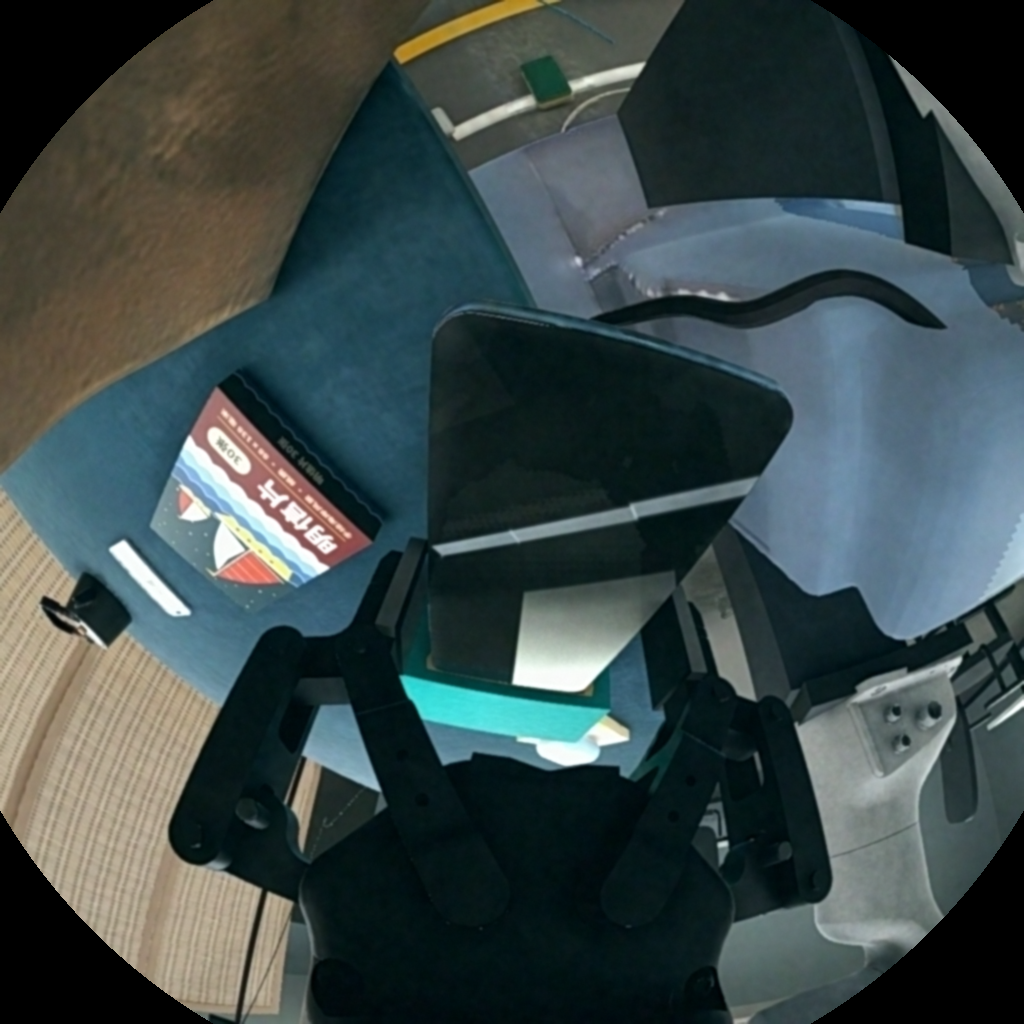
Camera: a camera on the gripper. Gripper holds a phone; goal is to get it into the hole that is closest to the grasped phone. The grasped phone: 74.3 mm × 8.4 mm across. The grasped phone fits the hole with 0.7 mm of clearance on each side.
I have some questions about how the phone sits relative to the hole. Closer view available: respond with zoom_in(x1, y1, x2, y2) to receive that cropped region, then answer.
zoom_in(170, 160, 770, 760)
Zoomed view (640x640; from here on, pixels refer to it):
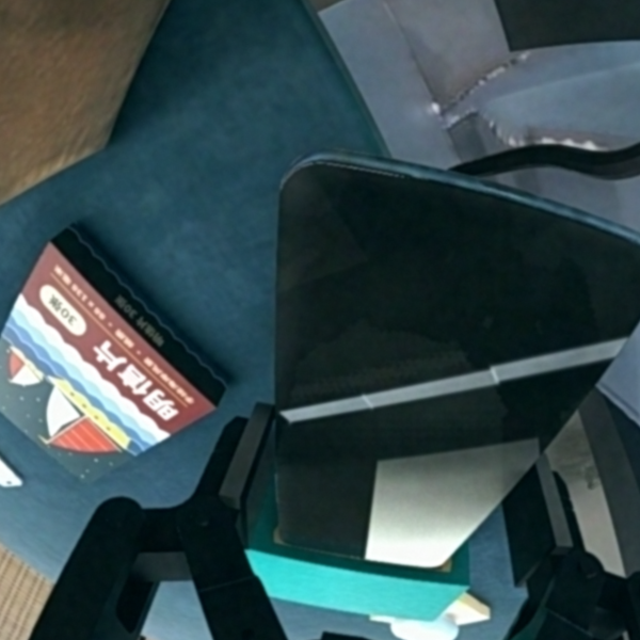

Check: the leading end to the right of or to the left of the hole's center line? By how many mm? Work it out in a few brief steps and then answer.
Leading end at (360, 550), hole at (364, 549)
Gap along the axis ≈ 2.4 mm
Pushed straight in, it lands at (359, 552)
Its miss has a component of 3.4 px to the left
Scale that way ≈ 2.19 px/mm
Offset = 3.4 / 2.19 = 1.6 mm
So: Left, 1.6 mm

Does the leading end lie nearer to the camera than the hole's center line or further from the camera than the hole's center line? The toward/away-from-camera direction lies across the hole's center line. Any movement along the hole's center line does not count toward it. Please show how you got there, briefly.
Leading end at (360, 550), hole at (364, 549)
Gap along the axis ≈ 2.4 mm
Pushed straight in, it lands at (359, 552)
Its miss has a component of 4.8 px nearer to the camera
Scale that way ≈ 1.9 px/mm
Offset = 4.8 / 1.9 = 2.5 mm
So: Nearer

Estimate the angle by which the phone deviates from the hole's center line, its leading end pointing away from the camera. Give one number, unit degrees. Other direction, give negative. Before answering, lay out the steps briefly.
If it were straight, the phone would be seen about 28° from end-on
It's seen about 21° from end-on
Its back end leans 28 - 21 = 7° nearer to the camera, so its leading end points further from the camera
So: 7

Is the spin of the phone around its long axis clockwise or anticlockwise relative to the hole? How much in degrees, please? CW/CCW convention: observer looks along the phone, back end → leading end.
Anticlockwise, 1°

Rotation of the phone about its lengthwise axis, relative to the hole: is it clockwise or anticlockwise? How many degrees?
Anticlockwise, 1°
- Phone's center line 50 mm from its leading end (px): (380, 504)
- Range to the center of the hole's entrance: 20.4 cm
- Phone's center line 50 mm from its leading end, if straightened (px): (384, 490)
